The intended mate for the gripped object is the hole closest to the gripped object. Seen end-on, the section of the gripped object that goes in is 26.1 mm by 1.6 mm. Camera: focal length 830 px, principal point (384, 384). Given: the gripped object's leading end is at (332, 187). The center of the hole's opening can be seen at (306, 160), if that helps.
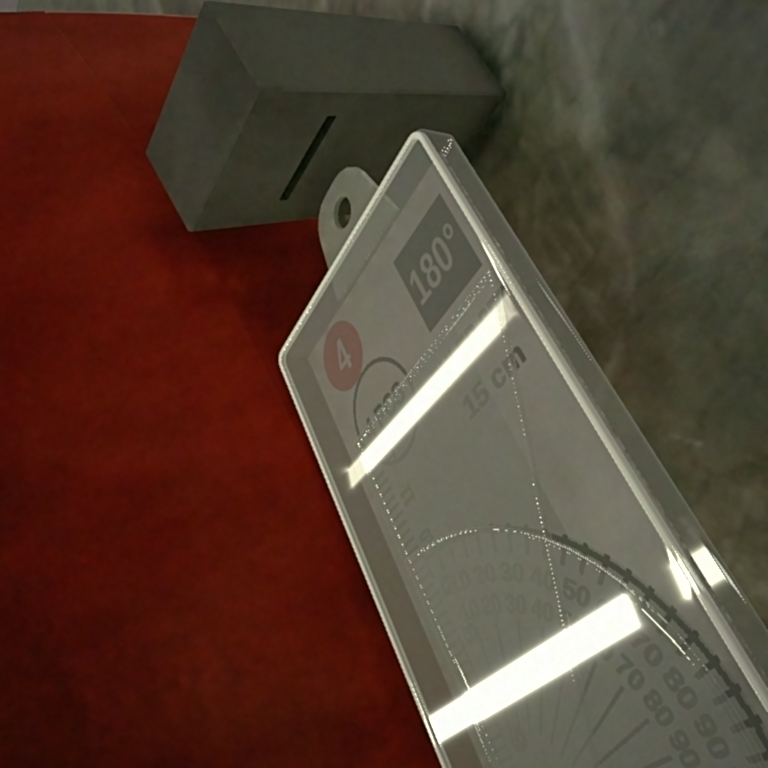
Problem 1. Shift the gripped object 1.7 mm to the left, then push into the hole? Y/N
No. Swing the gripped object's rear end 4° to the right and 12° further from the camera, pivoting on its leading end. Then make that move, and guide it straight in.
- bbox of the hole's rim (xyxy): [278, 115, 337, 200]
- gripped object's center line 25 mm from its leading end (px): (372, 268)
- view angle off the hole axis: 58°
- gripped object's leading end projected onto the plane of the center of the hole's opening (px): (312, 155)
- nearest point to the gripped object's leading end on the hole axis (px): (326, 192)
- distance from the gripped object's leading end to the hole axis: 1.8 mm
